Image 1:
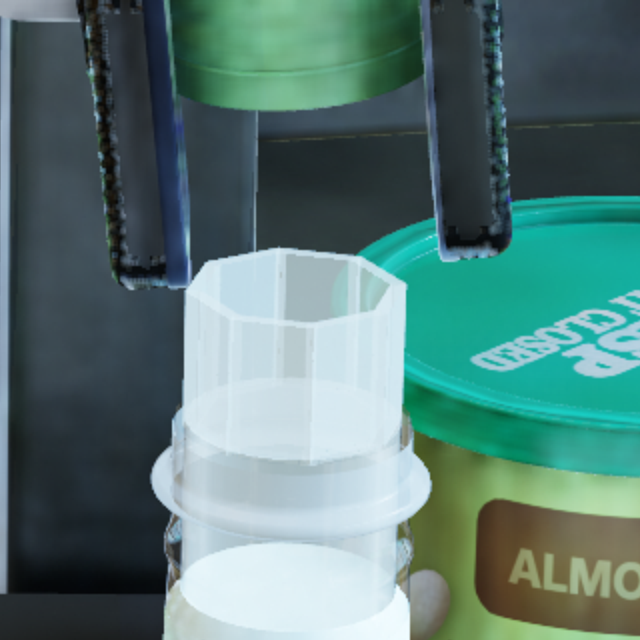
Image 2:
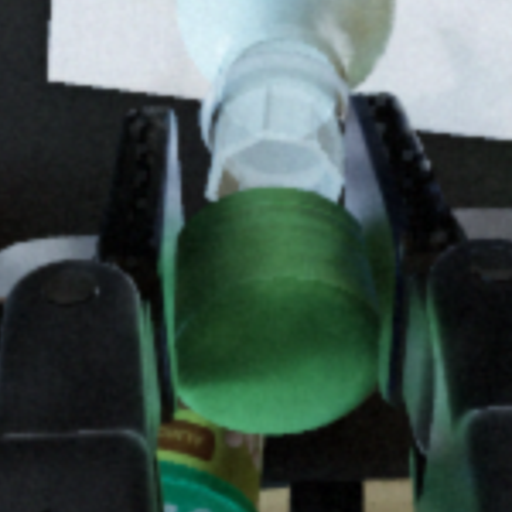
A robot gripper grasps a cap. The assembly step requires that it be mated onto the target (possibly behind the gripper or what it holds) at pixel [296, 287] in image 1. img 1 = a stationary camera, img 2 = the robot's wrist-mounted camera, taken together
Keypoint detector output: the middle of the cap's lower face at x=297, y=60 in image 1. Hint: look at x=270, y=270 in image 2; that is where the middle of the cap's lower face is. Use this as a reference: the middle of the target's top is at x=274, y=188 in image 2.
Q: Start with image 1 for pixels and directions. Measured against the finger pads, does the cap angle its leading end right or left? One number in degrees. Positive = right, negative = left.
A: 0

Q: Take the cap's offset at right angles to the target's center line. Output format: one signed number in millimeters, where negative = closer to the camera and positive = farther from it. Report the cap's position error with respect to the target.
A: -4.0

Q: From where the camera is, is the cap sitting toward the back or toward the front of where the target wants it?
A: front

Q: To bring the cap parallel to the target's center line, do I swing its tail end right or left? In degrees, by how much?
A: Right, 6°

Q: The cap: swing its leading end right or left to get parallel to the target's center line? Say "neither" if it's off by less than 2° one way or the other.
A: Left
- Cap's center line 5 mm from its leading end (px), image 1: x=293, y=9
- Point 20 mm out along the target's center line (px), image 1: x=302, y=85
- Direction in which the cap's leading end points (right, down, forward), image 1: [0.07, 0.91, 0.40]
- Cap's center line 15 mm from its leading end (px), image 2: x=277, y=352
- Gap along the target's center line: 23.8 mm
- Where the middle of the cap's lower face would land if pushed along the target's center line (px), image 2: x=277, y=166
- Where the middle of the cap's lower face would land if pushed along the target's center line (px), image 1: x=291, y=302

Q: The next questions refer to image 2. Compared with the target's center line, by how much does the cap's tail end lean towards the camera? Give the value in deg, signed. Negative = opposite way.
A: 1
